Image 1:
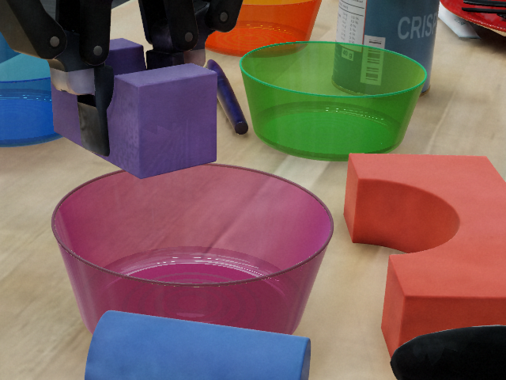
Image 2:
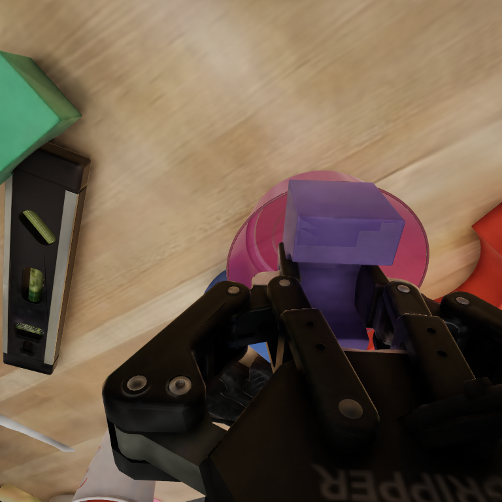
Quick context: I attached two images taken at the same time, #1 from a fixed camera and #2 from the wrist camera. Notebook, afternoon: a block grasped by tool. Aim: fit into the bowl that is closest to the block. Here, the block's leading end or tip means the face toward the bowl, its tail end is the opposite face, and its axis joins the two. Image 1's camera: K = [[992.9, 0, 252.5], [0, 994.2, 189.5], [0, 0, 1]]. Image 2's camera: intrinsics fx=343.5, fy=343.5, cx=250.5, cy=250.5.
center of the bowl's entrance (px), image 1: [193, 215]
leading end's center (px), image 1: [131, 146]
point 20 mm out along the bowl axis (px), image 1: [194, 172]
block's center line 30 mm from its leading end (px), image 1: [129, 78]
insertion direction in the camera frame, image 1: [-0.04, 0.91, 0.41]
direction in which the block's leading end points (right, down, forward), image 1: [-0.02, 0.93, 0.37]
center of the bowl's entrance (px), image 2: [325, 274]
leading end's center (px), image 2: [319, 253]
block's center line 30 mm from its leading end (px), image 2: [330, 291]
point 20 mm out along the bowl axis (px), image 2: [331, 297]
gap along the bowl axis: 23.5 mm
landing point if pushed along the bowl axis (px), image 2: [313, 229]
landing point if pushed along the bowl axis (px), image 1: [132, 196]
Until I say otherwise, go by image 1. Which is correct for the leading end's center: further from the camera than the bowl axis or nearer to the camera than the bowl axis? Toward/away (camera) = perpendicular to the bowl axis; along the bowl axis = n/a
further
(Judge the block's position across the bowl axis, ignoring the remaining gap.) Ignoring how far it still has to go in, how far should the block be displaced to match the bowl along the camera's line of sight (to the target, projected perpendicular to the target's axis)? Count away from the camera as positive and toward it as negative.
-19.8 mm
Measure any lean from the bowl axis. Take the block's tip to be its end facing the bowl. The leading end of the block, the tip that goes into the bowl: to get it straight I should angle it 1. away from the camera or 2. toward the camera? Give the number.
1
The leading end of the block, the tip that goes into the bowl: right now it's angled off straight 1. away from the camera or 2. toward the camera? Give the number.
2
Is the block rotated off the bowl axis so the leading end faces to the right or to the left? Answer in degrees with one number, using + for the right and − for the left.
1
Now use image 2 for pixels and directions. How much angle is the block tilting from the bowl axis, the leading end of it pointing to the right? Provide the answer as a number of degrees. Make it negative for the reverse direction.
-1
